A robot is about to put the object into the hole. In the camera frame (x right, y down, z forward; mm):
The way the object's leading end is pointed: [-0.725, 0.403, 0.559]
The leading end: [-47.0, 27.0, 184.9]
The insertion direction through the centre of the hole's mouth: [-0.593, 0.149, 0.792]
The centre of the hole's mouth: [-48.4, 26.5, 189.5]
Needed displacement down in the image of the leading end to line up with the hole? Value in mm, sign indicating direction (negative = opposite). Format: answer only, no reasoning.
-1.2
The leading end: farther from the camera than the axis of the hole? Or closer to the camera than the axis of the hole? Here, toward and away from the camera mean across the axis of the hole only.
closer
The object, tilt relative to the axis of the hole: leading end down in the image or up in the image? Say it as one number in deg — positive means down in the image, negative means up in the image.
15
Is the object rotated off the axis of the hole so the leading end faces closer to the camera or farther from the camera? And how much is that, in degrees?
15° closer
